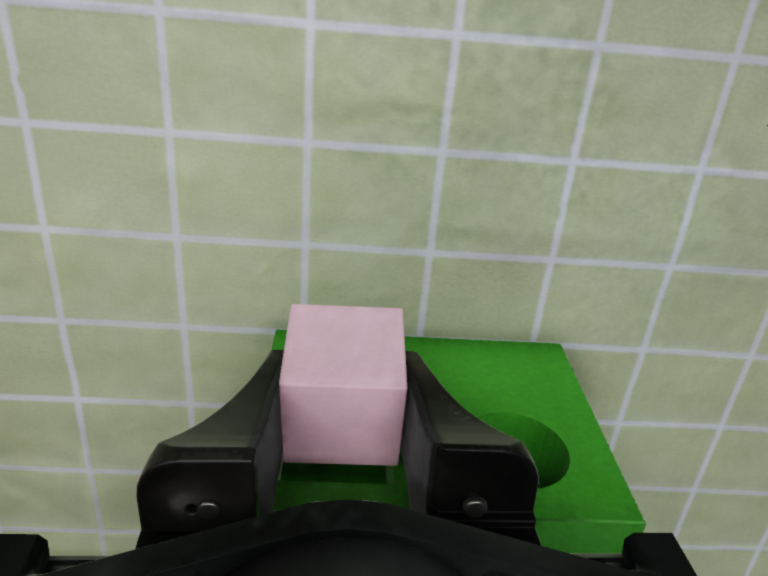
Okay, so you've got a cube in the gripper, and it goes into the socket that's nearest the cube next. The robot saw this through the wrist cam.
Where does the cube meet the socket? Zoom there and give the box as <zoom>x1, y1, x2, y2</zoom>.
<zoom>240, 230, 500, 490</zoom>
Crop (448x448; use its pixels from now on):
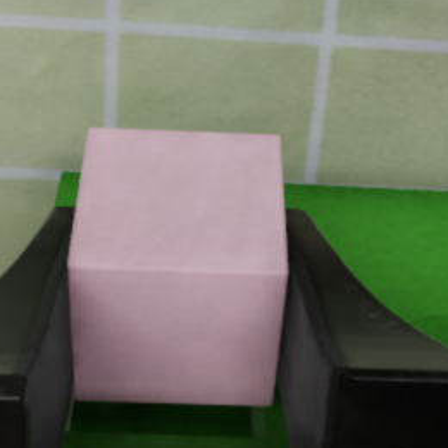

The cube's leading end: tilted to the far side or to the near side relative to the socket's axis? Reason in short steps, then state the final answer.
If it were straight, the cube would be seen about 49° from end-on
It's seen about 41° from end-on
Its back end leans 49 - 41 = 8° to the near side, so its leading end points to the far side
Answer: Far side

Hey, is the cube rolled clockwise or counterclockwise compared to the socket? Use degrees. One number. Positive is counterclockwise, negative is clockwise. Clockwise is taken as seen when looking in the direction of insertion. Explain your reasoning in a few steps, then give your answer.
Across its leading end, its midline runs from (83, 326) to (269, 332)
Matched to the socket, that would run from (83, 326) to (269, 331)
So it's rolled about 0°
Answer: 0

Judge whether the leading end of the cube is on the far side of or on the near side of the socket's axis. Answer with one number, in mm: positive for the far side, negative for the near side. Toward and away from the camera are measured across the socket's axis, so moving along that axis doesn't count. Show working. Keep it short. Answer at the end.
Leading end at (176, 329), socket at (165, 363)
Gap along the axis ≈ 4.9 mm
Pushed straight in, it lands at (175, 349)
Its miss has a component of 14.4 px to the far side
Scale that way ≈ 3.62 px/mm
Offset = 14.4 / 3.62 = 4.0 mm
Answer: 4.0

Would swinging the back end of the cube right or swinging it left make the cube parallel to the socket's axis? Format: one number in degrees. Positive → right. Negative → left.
1
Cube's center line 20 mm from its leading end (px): (179, 254)
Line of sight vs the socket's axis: 48°
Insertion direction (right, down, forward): [-0.08, 0.87, 0.48]
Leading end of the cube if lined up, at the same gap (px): (166, 343)
